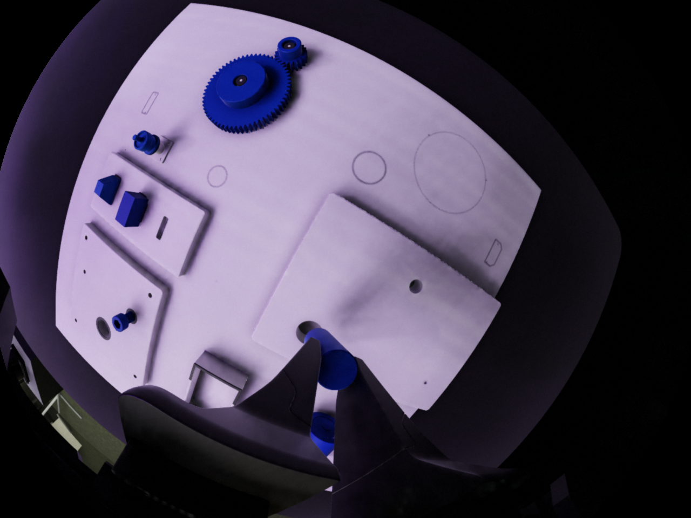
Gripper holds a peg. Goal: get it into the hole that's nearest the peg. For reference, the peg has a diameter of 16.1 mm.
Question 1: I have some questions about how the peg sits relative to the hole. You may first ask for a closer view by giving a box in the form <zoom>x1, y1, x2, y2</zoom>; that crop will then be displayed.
<zoom>240, 280, 390, 430</zoom>
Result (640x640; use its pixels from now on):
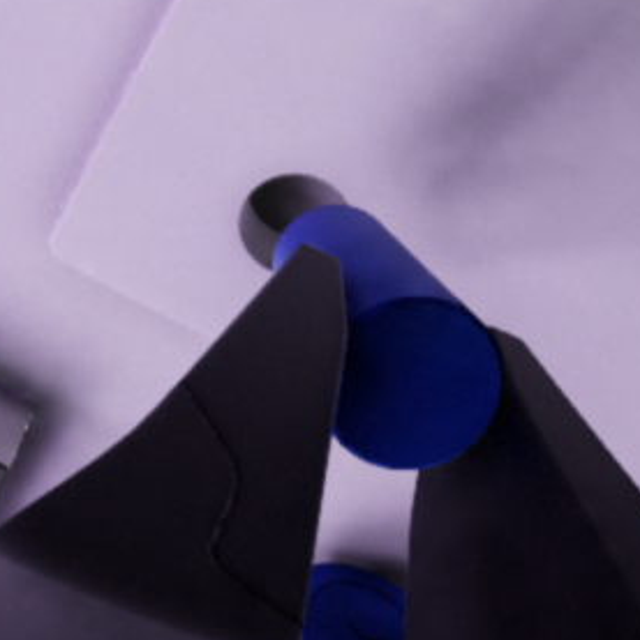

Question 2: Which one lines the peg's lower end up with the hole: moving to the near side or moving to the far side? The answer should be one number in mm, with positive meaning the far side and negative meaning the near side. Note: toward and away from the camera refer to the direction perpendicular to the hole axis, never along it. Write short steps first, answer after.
Leading end at (334, 264), hole at (297, 227)
Gap along the axis ≈ 18.6 mm
Pushed straight in, it lands at (335, 206)
Its miss has a component of 22.7 px to the near side
Scale that way ≈ 6.15 px/mm
Offset = 22.7 / 6.15 = 3.7 mm
=> 3.7

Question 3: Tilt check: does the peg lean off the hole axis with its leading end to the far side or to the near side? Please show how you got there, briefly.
Leading end at (334, 264)
30 mm back along its center line: (374, 327)
If it were straight, that would be at (334, 392)
The difference has a component of 61.1 px to the near side
At about 8.04 px/mm, that's 61.1 / 8.04 = 7.6 mm
Its rear end leans asin(7.6 / 30) = 15° that way, so its leading end points to the far side
=> Far side

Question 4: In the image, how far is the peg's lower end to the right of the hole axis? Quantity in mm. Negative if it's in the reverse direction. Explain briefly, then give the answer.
Leading end at (334, 264), hole at (297, 227)
Gap along the axis ≈ 18.6 mm
Pushed straight in, it lands at (335, 206)
Its miss has a component of 37.2 px right
Scale that way ≈ 6.88 px/mm
Offset = 37.2 / 6.88 = 5.4 mm
=> 5.4

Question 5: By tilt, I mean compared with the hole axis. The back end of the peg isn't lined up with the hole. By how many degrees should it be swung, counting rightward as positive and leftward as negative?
-7°
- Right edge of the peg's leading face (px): (396, 265)
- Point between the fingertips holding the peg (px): (369, 323)
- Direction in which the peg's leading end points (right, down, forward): [-0.24, 0.11, 0.96]
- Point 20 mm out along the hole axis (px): (291, 291)
